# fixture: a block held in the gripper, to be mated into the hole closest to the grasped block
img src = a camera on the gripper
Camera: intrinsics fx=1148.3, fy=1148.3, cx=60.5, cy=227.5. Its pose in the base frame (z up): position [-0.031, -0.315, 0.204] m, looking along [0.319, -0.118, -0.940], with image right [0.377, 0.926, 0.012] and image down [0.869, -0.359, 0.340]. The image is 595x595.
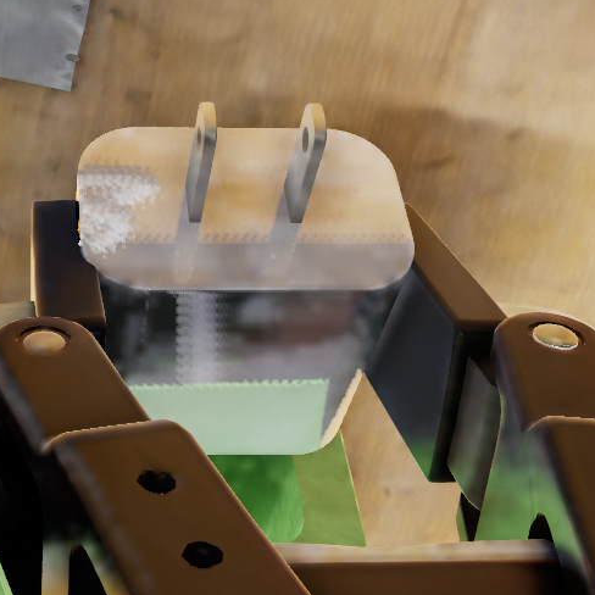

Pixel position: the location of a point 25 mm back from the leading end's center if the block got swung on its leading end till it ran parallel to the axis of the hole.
[244, 246]
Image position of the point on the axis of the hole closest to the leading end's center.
[203, 378]
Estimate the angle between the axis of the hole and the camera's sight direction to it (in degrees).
47
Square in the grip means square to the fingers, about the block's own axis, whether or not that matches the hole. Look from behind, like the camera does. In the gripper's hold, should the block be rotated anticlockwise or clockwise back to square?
It should be rotated anticlockwise by 2 degrees.
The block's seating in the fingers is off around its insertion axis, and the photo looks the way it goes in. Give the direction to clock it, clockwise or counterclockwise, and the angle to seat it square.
counterclockwise, 2°
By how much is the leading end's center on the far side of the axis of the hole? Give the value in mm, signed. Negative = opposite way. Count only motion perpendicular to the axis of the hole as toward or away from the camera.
0.4
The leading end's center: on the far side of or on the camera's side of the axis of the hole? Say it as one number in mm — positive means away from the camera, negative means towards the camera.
0.4
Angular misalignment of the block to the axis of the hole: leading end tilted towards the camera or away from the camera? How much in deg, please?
19 deg away
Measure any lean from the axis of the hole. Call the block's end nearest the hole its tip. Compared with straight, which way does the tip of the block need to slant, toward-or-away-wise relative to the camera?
Toward the camera
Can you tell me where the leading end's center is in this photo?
[201, 376]
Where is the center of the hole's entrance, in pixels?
[174, 468]
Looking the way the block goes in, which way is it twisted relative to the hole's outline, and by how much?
Counterclockwise, 5°
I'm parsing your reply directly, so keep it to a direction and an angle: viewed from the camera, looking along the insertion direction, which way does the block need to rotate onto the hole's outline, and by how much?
clockwise 5°
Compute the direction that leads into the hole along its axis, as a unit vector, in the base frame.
[0.82, -0.52, -0.24]
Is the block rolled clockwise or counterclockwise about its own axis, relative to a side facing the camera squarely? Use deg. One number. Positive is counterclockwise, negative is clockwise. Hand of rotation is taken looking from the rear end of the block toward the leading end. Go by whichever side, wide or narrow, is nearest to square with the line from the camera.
17
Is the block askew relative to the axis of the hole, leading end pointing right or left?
Right
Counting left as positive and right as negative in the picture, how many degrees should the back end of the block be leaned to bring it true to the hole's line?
-3°
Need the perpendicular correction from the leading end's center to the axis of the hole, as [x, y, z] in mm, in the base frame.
[0.2, 0.2, 0.4]
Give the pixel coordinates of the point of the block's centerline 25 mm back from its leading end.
[224, 281]
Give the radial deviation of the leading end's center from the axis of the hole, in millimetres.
0.5
